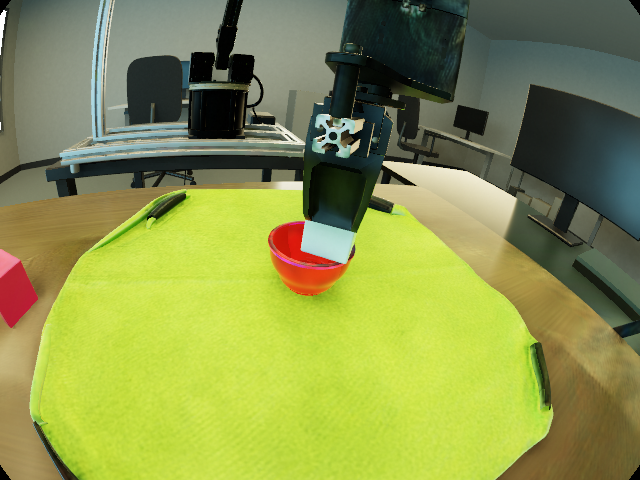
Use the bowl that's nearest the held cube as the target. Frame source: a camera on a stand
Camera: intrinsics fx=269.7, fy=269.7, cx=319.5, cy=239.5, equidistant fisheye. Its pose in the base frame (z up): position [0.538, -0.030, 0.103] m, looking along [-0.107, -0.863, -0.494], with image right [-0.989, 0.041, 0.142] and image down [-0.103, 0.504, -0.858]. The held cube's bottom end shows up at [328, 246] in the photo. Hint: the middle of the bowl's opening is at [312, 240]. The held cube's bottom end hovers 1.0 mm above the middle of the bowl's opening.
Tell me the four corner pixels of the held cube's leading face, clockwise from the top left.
[314, 230], [354, 242], [345, 265], [299, 251]
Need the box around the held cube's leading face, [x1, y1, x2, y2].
[299, 230, 354, 265]
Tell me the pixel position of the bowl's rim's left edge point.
[273, 233]
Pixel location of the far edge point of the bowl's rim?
[316, 223]
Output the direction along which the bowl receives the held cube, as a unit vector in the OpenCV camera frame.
[-0.14, 0.86, 0.49]
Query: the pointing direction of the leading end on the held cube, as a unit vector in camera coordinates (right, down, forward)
[-0.17, 0.85, 0.50]
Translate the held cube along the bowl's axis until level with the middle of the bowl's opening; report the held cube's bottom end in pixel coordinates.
[328, 248]
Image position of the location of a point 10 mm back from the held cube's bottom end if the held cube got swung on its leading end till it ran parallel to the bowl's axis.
[332, 229]
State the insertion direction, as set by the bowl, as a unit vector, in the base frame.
[0.00, 0.00, -1.00]
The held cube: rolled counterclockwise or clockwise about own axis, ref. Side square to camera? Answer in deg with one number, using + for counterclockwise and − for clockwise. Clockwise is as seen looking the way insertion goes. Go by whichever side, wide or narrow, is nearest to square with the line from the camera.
-8
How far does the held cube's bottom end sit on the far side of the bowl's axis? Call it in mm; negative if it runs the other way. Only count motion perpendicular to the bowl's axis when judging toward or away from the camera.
-5
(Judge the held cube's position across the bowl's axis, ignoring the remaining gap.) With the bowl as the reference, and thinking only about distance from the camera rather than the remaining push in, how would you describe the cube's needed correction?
Further from the camera
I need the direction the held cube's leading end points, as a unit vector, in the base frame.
[0.03, -0.01, -1.00]
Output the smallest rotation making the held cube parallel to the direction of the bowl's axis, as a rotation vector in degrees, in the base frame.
[0, 1, 0]
